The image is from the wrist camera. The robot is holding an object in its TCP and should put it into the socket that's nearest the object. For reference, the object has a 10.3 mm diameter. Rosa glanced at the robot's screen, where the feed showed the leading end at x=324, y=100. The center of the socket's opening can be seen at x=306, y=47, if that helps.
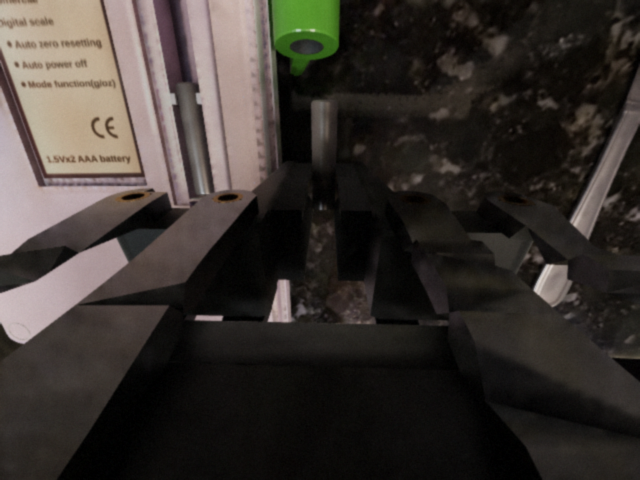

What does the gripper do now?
Swing the object's tail end 6.8° towards the camera, pivoting on its leading end. Move the object 7 mm left and 2 mm away from the camera. Then push it straight in.
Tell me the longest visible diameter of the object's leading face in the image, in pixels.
26 px
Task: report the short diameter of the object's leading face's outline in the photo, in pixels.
3 px
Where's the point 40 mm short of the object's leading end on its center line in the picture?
x=323, y=201
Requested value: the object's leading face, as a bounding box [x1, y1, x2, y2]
[311, 99, 337, 101]
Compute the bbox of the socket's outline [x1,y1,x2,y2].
[291, 40, 321, 53]
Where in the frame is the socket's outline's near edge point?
x=306, y=40
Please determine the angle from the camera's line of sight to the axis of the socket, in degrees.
69.5°
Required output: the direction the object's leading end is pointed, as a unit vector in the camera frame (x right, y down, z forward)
[0.00, -0.90, -0.43]
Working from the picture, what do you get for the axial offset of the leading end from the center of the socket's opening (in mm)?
18 mm
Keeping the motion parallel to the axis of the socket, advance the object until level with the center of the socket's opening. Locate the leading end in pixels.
x=324, y=45
